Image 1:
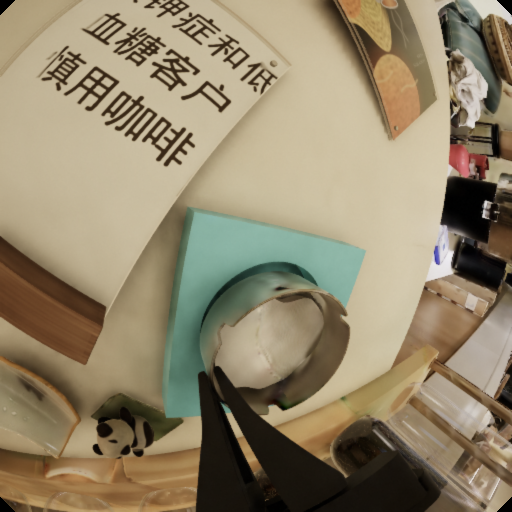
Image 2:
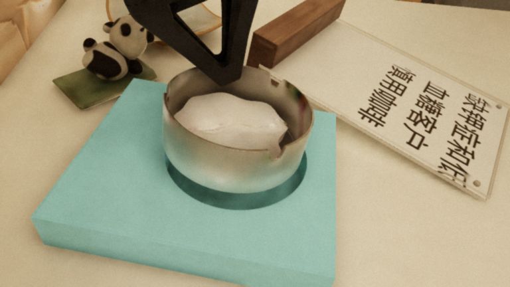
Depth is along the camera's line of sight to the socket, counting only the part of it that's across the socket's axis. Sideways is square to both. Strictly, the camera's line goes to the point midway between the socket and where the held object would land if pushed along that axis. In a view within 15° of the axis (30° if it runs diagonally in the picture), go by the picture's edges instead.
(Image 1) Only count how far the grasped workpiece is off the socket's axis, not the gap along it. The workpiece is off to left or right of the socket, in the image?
Left

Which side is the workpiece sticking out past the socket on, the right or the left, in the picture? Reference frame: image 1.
left

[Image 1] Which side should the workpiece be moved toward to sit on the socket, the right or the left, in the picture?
right

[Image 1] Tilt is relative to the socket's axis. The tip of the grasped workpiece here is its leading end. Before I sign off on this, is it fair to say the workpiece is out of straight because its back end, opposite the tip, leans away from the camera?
No
